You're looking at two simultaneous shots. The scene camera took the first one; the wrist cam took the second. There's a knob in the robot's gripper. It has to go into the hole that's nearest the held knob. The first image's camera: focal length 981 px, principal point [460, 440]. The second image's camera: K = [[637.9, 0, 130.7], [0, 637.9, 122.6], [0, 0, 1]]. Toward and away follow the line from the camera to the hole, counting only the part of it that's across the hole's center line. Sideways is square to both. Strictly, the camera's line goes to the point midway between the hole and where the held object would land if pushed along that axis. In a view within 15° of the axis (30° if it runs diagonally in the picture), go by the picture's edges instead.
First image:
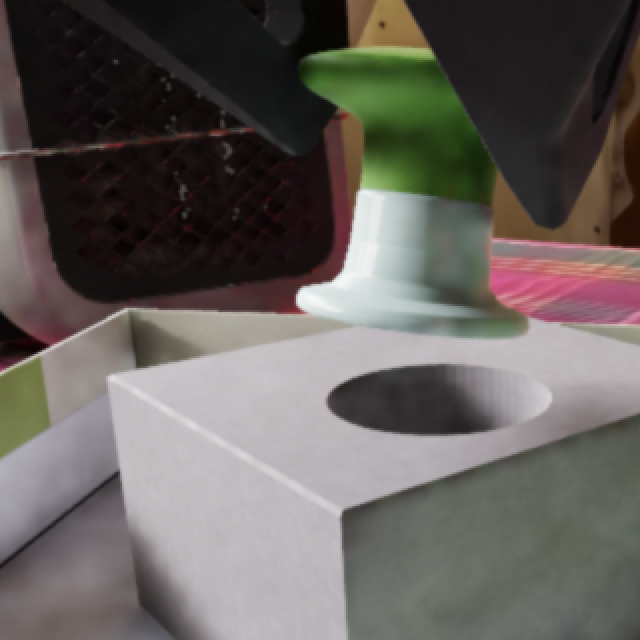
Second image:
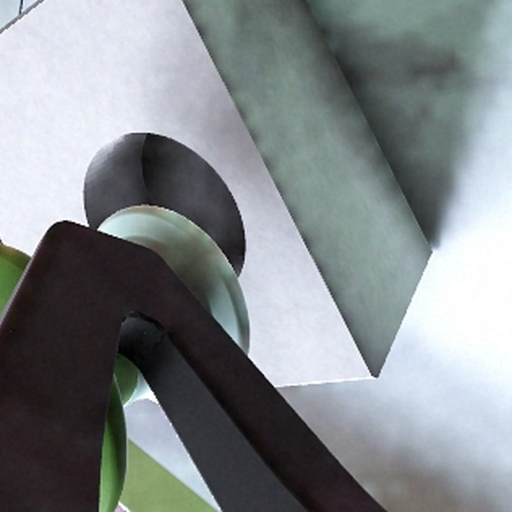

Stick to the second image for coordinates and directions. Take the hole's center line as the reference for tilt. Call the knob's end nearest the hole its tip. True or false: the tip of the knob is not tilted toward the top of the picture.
True
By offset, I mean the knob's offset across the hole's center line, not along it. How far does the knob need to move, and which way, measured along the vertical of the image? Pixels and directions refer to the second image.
10 mm toward the top
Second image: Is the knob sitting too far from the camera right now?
No
